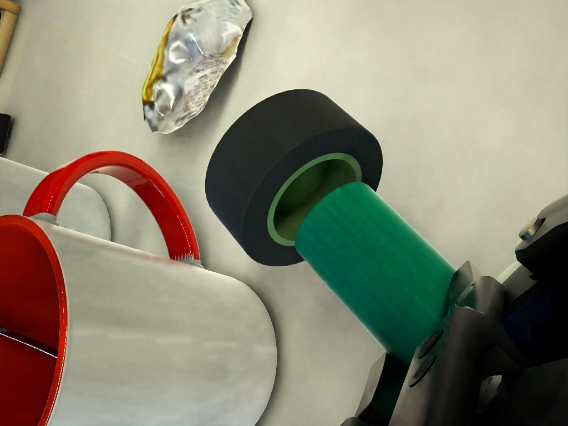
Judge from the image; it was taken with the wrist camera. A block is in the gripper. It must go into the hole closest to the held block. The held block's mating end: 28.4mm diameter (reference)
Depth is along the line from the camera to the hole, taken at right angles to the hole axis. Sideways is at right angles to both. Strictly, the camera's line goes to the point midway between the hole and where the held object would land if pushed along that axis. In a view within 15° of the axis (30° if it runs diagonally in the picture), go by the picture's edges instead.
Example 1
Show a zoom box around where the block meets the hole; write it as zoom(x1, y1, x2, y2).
zoom(180, 80, 490, 390)
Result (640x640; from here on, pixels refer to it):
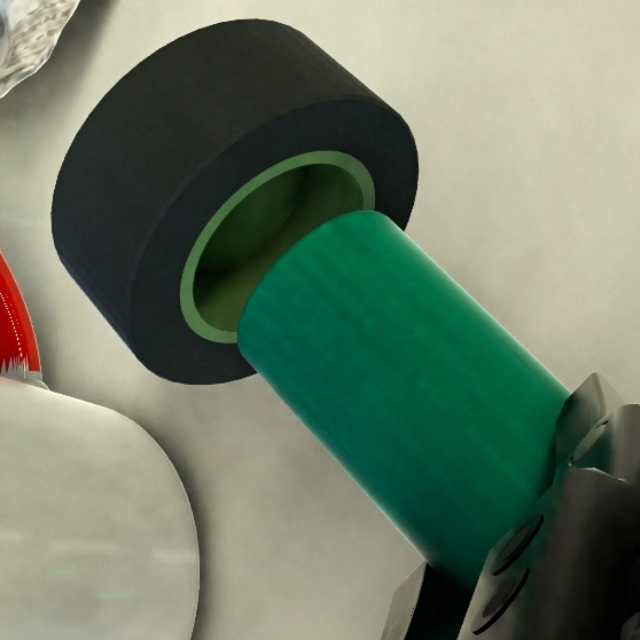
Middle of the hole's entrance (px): (280, 250)
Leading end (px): (313, 285)
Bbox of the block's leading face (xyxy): [233, 206, 390, 358]
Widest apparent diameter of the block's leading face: 200 px
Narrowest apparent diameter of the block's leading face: 88 px
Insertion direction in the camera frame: [-0.54, -0.60, 0.59]
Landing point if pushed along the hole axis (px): (297, 268)

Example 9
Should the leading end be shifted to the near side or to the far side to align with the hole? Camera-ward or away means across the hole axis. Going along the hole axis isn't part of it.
Near side

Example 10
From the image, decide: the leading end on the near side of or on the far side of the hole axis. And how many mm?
6.1 mm to the far side

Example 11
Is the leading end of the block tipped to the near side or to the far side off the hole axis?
Near side

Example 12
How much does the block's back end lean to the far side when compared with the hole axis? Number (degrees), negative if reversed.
7
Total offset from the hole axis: 6.1 mm
